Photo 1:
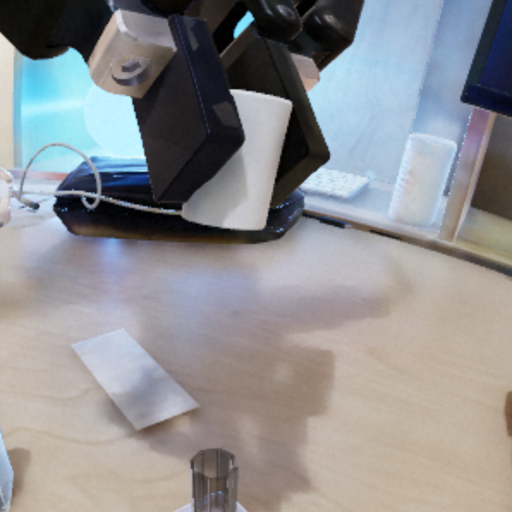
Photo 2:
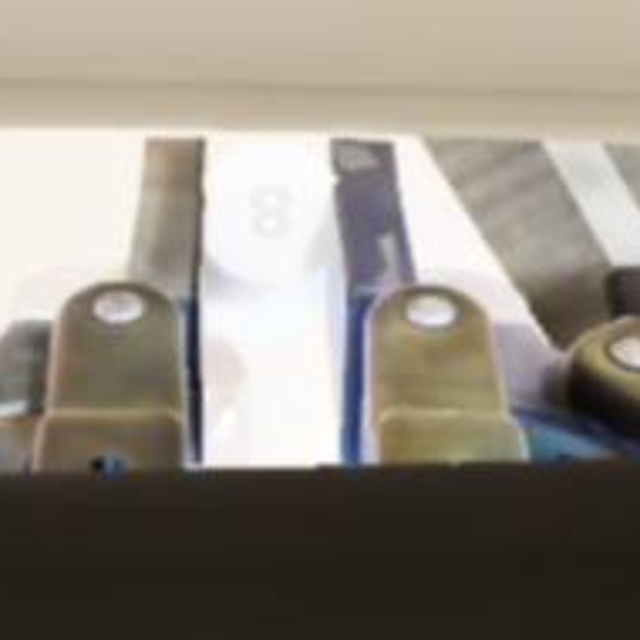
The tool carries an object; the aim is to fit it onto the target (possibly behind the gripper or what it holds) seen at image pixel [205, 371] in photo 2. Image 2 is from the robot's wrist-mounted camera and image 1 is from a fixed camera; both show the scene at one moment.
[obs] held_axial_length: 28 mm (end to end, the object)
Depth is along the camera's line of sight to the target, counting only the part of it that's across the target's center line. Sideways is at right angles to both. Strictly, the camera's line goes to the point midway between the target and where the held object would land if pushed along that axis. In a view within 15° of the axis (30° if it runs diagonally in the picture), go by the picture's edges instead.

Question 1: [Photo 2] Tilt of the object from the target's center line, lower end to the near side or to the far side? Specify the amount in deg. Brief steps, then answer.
Lower end at (264, 274)
20 mm back along its center line: (268, 230)
If it were straight, that would be at (294, 221)
The difference has a component of 20.1 px to the near side
At about 8.04 px/mm, that's 20.1 / 8.04 = 2.5 mm
Its top leans asin(2.5 / 20) = 7° that way, so its lower end points to the far side
Answer: 7° to the far side
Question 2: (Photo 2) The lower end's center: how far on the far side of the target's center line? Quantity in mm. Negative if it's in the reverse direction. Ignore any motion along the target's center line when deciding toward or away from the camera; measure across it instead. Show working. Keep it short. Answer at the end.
Photo 2: lower end at (264, 274), target at (205, 371)
Photo 1: lower end at (223, 220), target at (213, 464)
Let g be the gap along the axis, d the offset away from photo 2's camera, and s the offset to the right in photo 2
s ≈ 0.5 mm
In photo 2 it looks 14.4 mm out along the axis: 0.29 g + 0.96 d = 14.4
In photo 1 it looks 50.8 mm out along the axis: 0.74 g - 0.67 d - 0.07 s = 50.8
Solving: g = 64.6 mm, d = -4.5 mm
Answer: -4.5
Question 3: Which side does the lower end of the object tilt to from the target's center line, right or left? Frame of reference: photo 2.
right
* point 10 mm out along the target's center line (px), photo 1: (214, 435)
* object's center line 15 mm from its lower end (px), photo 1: (237, 152)
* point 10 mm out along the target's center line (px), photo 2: (213, 356)
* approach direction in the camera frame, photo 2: [-0.17, 0.31, 0.94]
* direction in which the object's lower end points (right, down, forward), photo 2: [-0.02, 0.25, 0.97]
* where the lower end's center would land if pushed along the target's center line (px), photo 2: (195, 395)
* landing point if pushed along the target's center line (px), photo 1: (210, 453)
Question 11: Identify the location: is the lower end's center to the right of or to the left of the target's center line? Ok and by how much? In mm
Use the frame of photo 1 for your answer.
0.9 mm left
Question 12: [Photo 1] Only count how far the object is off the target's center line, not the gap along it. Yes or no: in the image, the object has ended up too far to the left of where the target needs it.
Yes
